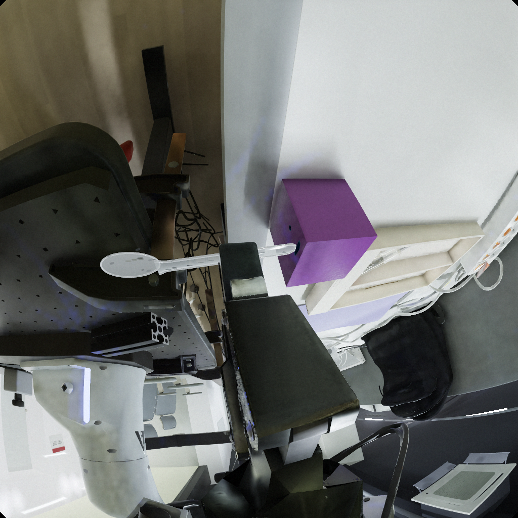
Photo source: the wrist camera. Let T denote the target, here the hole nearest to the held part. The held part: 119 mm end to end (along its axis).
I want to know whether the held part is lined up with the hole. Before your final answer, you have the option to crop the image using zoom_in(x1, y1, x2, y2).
zoom_in(240, 200, 340, 300)
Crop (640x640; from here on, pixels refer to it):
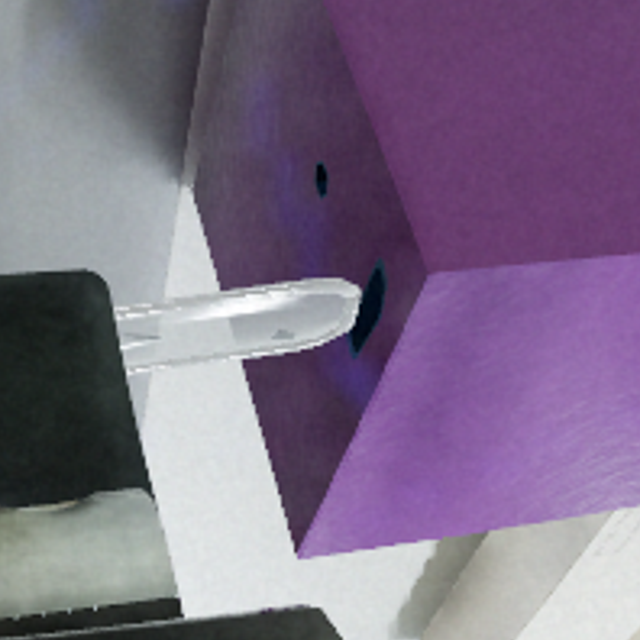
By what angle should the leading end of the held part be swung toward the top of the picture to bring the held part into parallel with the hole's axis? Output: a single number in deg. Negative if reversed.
-1
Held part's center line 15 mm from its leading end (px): (207,329)
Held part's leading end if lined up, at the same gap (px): (342,317)
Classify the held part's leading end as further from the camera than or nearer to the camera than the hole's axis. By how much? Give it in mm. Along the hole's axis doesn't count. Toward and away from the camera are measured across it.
Nearer, 4 mm
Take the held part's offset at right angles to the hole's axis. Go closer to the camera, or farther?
Farther.
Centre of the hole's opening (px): (368,314)
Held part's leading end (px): (354,312)
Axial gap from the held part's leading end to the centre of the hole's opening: 3 mm
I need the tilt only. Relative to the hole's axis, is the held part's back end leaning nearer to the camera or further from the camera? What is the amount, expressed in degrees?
Nearer, 1°
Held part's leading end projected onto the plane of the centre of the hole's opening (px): (380,309)
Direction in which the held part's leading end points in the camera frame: [0.97, -0.12, 0.22]
